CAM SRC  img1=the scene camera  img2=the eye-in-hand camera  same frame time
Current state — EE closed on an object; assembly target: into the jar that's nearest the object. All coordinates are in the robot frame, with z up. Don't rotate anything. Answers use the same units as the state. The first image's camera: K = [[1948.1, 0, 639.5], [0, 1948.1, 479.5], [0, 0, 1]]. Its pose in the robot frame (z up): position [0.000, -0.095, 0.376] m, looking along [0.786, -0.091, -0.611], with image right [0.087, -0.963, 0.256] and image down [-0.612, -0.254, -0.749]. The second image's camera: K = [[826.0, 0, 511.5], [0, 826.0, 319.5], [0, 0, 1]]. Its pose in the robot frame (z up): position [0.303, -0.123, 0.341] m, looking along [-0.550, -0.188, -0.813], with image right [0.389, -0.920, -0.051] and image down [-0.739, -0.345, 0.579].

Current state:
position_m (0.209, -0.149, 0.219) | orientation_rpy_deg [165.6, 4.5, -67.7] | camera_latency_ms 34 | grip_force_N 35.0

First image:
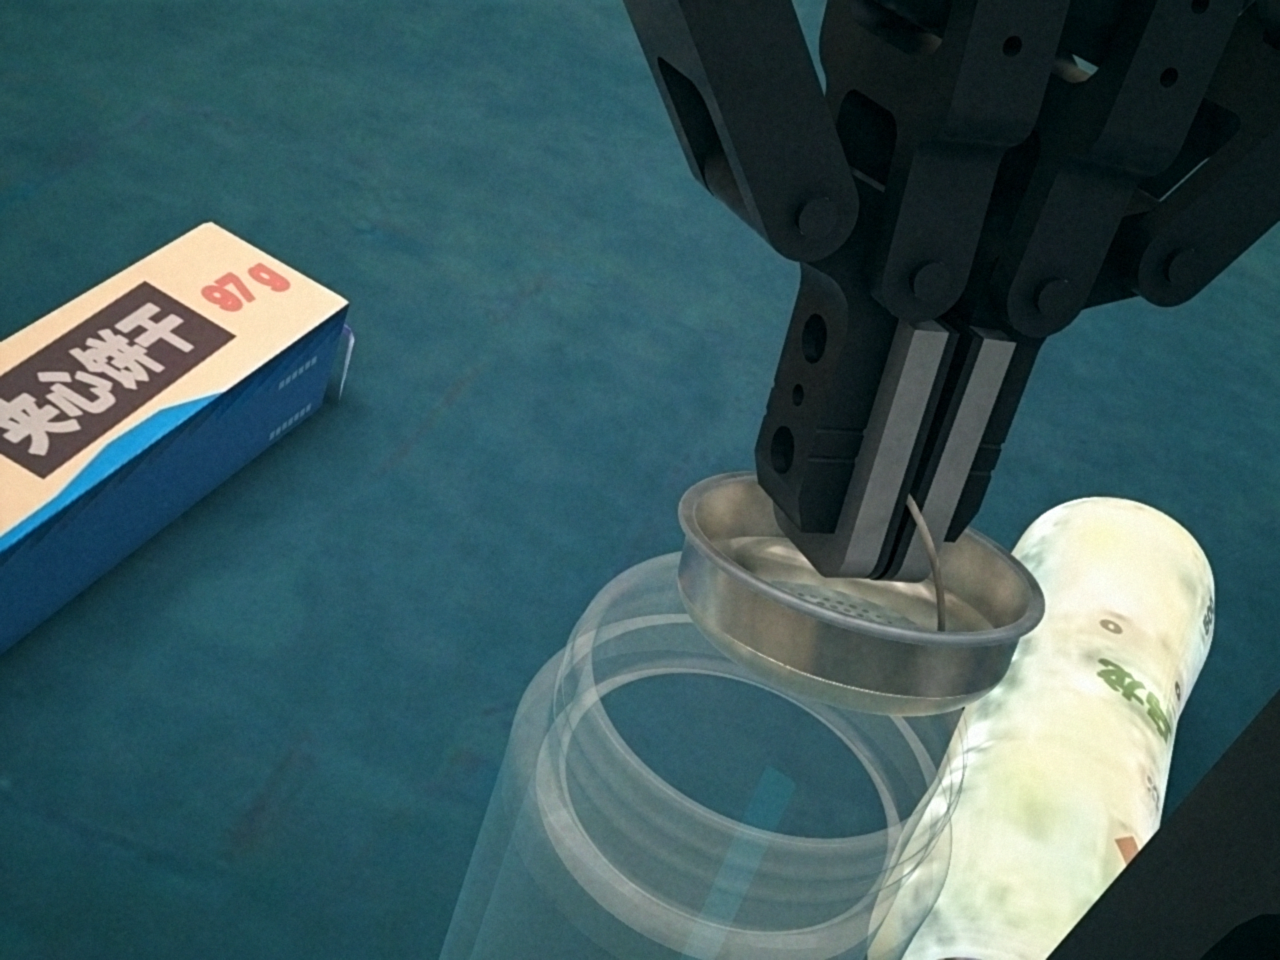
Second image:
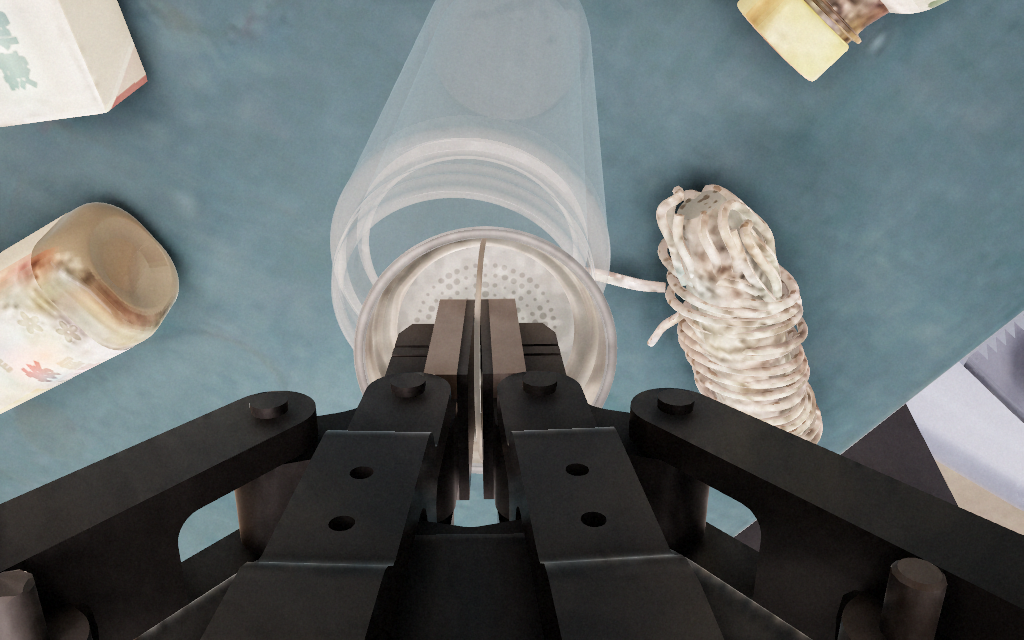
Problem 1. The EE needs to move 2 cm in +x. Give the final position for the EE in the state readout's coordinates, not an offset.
(0.229, -0.149, 0.219)
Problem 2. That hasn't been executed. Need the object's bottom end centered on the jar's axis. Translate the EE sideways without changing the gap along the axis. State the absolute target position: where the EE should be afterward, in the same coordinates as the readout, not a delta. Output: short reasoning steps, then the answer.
Now at (0.209, -0.149, 0.219)
Move by (-0.002, 0.006, 0.000)
x: 0.209 - 0.002 = 0.207
y: -0.149 + 0.006 = -0.143
z: 0.219 + 0.000 = 0.219
=> (0.207, -0.143, 0.219)
